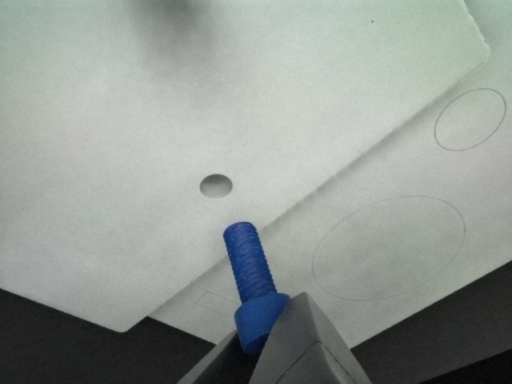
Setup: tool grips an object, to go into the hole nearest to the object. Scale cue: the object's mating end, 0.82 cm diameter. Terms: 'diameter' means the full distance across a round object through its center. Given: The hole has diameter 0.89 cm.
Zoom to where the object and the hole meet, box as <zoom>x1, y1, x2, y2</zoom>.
<zoom>80, 80, 320, 320</zoom>
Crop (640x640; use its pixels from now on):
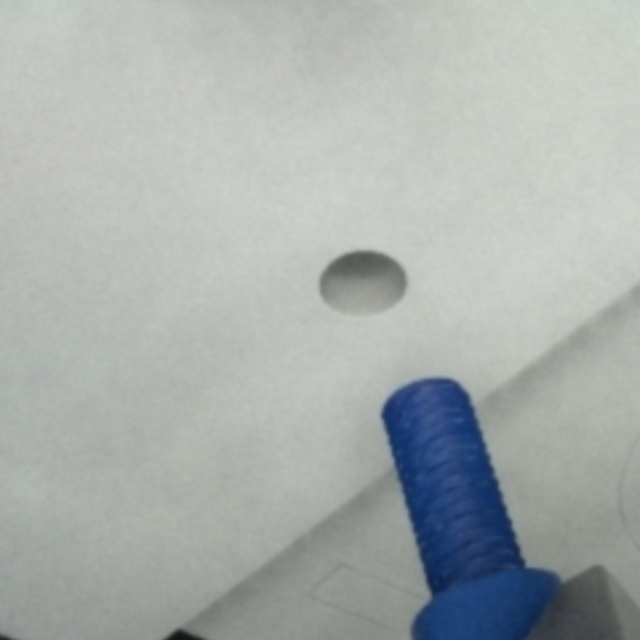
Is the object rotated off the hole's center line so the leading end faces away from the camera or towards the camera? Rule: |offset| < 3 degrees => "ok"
Towards
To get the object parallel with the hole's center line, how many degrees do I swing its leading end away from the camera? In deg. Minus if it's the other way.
10
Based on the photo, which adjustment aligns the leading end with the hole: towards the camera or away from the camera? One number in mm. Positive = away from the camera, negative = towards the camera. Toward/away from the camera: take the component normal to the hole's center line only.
2.2
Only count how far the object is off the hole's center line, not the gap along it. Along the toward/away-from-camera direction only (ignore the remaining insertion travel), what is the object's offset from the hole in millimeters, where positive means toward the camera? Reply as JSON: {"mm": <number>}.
{"mm": 2.2}
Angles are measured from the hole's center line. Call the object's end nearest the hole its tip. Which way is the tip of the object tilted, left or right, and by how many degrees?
Left, 8 degrees
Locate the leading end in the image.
[425, 404]
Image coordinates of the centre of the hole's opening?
[363, 286]
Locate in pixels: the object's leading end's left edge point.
[380, 415]
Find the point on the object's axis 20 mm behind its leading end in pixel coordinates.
[488, 602]
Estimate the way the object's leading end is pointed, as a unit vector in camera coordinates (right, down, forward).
[-0.28, -0.74, 0.61]
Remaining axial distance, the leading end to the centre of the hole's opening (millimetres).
20.1 mm
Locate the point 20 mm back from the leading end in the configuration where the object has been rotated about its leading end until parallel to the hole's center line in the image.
[450, 588]
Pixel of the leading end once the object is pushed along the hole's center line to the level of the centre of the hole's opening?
[405, 265]
